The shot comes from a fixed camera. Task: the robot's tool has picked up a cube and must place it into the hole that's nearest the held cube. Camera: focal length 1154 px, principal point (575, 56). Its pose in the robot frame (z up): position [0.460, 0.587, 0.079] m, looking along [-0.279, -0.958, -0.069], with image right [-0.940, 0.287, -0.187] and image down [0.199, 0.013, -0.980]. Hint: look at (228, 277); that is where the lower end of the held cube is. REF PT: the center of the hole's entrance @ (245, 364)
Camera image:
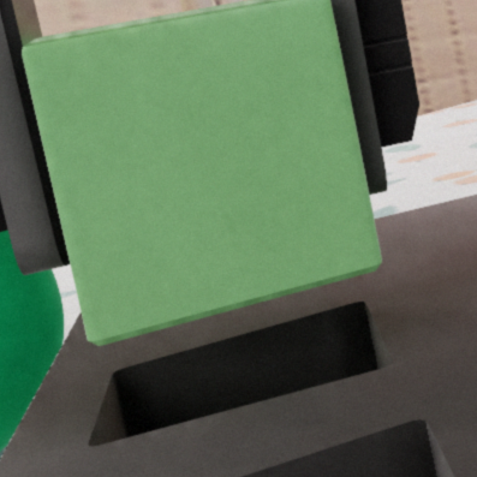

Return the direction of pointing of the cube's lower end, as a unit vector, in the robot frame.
[0.01, -0.05, -1.00]
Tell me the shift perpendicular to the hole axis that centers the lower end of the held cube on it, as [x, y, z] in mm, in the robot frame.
[0.1, 1.8, 0.0]
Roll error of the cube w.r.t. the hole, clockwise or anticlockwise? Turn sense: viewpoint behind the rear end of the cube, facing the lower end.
anticlockwise
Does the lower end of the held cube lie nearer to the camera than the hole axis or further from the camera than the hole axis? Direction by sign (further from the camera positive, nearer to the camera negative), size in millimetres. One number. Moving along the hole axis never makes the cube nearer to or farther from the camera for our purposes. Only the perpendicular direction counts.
1.8
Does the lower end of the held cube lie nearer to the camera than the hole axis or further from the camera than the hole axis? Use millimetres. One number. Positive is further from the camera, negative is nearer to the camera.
1.8
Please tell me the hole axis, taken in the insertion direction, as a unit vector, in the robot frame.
[0.00, 0.00, -1.00]
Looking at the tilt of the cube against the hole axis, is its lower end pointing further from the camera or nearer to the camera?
further
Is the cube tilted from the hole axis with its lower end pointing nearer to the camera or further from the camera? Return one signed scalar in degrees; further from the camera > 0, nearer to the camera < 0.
3
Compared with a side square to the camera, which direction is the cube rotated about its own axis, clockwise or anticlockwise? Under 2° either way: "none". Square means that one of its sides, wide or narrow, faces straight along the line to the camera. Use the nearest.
anticlockwise
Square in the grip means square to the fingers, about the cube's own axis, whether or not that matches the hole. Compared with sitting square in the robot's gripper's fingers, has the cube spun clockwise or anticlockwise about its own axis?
anticlockwise
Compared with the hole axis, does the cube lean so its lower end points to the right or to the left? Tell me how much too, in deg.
0°
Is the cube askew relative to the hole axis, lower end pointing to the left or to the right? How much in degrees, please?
0°
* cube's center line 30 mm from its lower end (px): (185, 72)
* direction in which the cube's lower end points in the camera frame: [0.17, 0.98, 0.11]
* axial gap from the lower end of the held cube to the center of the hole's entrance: 12.4 mm
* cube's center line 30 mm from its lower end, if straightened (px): (184, 71)
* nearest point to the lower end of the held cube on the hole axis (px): (227, 280)
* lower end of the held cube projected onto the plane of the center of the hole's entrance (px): (246, 360)
